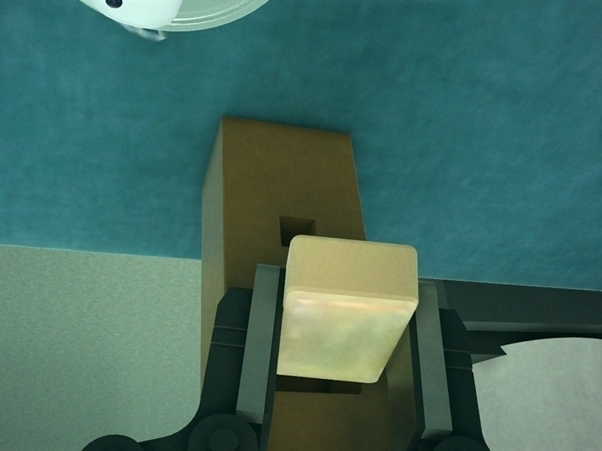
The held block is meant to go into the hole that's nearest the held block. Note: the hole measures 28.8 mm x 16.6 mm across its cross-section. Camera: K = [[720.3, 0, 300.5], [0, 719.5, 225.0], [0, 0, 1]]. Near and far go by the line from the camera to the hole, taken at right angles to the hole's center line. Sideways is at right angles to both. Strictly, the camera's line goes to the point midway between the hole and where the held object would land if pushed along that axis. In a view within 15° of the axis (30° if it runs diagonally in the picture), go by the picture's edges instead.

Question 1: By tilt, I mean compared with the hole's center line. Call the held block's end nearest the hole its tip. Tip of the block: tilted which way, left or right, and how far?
7° to the right
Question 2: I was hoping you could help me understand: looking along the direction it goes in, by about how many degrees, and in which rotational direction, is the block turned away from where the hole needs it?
8° clockwise
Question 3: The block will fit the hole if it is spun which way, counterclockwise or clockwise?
counterclockwise
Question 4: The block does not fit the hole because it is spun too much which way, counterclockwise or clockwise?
clockwise
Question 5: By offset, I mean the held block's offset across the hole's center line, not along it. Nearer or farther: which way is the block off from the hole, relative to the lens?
Nearer
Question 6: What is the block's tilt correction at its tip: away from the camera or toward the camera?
The tip needs 7° toward the camera.
